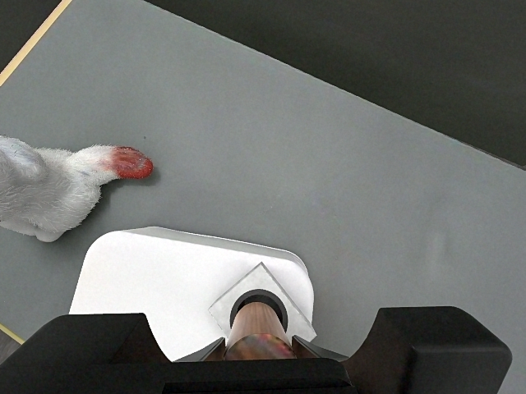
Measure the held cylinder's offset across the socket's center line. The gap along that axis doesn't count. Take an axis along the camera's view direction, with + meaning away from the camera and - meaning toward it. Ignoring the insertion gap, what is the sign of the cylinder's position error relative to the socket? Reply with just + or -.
+
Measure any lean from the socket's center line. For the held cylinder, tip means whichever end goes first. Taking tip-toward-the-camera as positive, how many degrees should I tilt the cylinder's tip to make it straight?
6 degrees
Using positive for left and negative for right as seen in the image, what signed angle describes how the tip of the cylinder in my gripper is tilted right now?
3°
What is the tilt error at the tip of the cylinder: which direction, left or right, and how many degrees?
Left, 3°
